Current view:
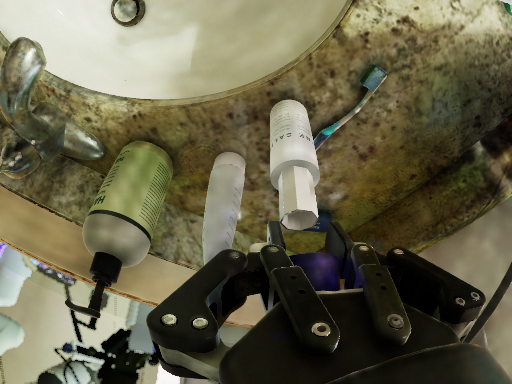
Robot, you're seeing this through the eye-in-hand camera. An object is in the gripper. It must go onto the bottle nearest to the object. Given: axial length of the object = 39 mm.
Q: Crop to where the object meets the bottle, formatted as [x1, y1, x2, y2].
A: [250, 180, 370, 300]
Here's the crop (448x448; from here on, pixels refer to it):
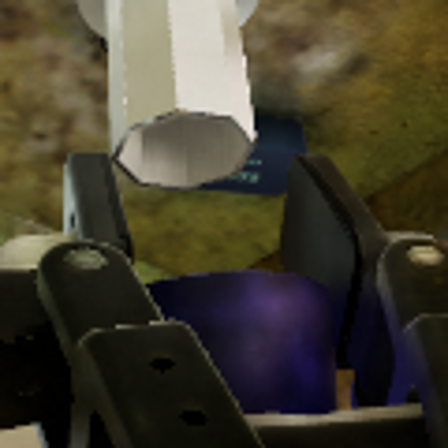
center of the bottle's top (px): (184, 152)
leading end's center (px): (218, 304)
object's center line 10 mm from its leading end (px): (221, 365)
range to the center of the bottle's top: 15.9 cm
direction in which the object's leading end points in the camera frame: [0.02, -0.85, 0.52]
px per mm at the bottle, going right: 6.1
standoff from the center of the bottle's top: 23.2 mm
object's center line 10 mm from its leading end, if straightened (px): (223, 362)
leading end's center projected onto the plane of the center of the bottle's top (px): (208, 182)
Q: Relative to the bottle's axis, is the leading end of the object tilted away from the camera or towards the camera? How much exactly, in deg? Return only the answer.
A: 9.7° towards
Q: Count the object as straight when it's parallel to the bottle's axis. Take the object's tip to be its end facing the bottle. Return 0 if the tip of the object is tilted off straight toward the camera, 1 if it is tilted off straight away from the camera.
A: 0
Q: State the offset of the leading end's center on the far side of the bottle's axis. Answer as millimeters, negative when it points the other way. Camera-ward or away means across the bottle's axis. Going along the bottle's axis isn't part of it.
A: 9.5
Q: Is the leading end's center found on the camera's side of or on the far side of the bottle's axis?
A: far side
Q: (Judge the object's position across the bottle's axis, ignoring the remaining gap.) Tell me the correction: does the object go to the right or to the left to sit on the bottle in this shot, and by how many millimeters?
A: To the left, 3.6 millimeters
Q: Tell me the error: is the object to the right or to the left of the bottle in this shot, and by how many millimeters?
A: To the right, 3.6 millimeters
